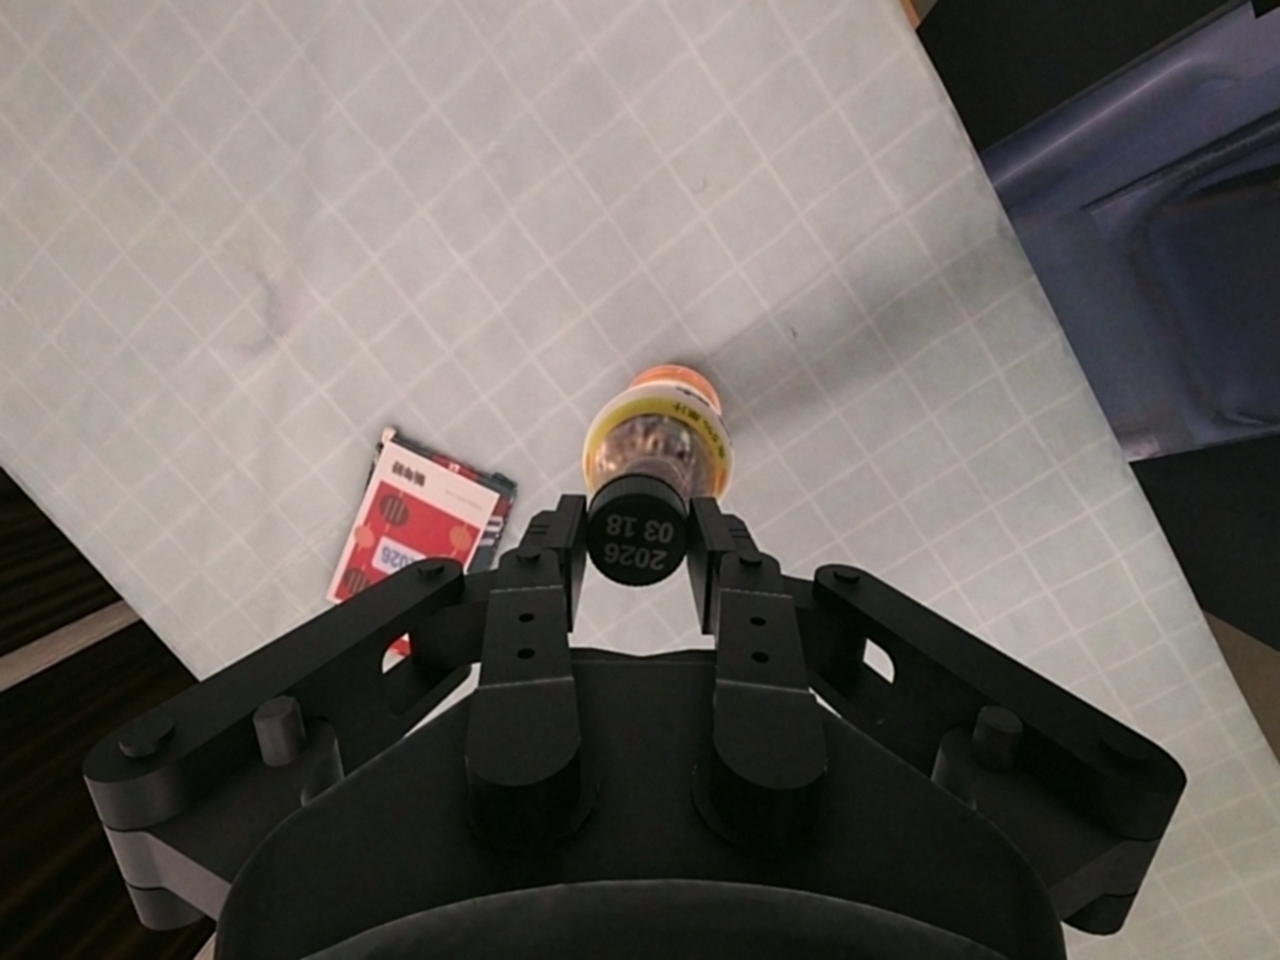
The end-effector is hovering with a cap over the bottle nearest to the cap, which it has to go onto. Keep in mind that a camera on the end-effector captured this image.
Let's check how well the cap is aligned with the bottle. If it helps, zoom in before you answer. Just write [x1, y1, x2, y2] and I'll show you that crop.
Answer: [570, 420, 730, 580]
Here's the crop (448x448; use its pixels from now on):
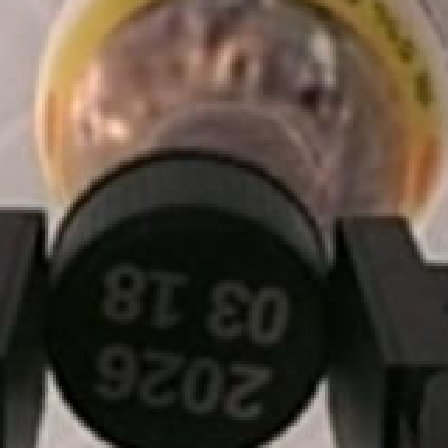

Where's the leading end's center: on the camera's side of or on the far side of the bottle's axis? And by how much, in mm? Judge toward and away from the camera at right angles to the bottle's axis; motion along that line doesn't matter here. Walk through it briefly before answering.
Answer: Leading end at [188, 277], bottle at [213, 234]
Gap along the axis ≈ 21.9 mm
Pushed straight on, it lands at [205, 217]
Its miss has a component of 13.8 px towards the camera
Scale that way ≈ 7.79 px/mm
Offset = 13.8 / 7.79 = 1.8 mm
So: camera's side, 1.8 mm

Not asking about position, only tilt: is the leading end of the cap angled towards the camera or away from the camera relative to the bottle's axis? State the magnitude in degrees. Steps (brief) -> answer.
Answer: If it were straight, the cap would be seen about 20° from end-on
It's seen about 23° from end-on
Its back end leans 23 - 20 = 3° away from the camera, so its leading end points towards the camera
So: towards, 3°

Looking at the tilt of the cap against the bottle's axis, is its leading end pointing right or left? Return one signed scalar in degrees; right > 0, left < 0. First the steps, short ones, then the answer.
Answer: Leading end at [188, 277]
10 mm back along its center line: [188, 316]
If it were straight, that would be at [179, 310]
The difference has a component of 10.8 px right
At about 9.79 px/mm, that's 10.8 / 9.79 = 1.1 mm
Its back end leans asin(1.1 / 10) = 6° that way, so its leading end points left
So: -6
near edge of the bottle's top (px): [239, 138]
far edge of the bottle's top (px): [187, 326]
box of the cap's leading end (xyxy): [47, 143, 329, 403]
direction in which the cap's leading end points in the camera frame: [-0.01, -0.33, 0.94]
